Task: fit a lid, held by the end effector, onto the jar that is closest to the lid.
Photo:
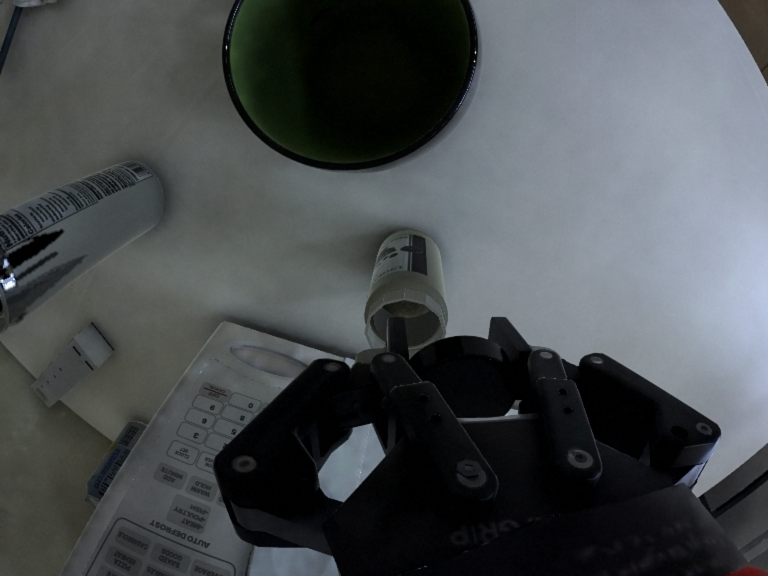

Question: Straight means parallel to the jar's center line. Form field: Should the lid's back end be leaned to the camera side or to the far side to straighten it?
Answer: The back end should be leaned 2° to the camera side.

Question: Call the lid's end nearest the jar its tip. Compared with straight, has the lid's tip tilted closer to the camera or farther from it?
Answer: Closer to the camera.

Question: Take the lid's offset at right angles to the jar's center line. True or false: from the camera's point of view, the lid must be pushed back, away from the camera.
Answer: True

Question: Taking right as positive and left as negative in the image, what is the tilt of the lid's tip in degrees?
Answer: -5°

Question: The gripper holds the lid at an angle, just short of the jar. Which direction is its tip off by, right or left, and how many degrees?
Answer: Left, 5 degrees

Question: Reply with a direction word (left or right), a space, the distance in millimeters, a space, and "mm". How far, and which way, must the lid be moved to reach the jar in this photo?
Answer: left 22 mm

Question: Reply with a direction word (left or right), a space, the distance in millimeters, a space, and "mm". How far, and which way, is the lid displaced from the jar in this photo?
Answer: right 22 mm
